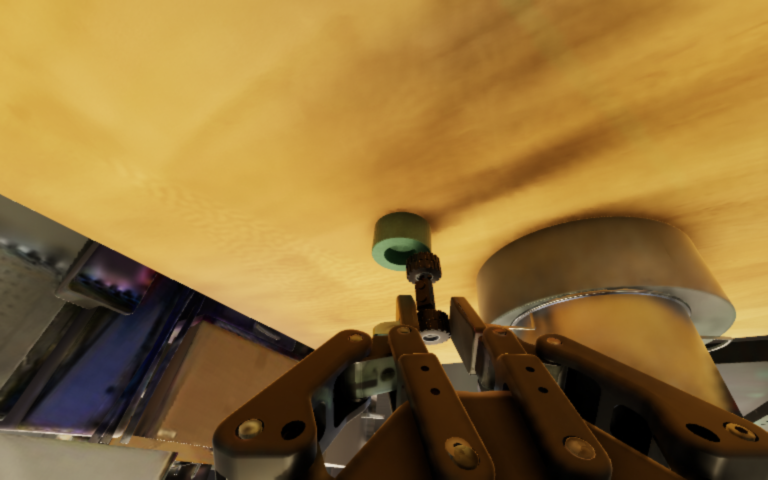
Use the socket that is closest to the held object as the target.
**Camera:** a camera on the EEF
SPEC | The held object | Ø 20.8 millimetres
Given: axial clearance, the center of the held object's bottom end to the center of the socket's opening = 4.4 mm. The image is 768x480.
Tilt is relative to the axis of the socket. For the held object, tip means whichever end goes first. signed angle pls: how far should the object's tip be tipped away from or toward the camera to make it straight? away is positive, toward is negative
-2°
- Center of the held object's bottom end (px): (422, 261)
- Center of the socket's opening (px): (401, 255)
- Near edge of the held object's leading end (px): (423, 250)
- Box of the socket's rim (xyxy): [384, 245, 418, 265]
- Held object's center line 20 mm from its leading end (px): (425, 289)
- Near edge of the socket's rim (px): (401, 245)
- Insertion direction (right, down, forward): [0.08, -0.79, 0.60]
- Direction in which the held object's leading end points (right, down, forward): [-0.01, -0.77, 0.64]
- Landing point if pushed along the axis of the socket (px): (422, 255)
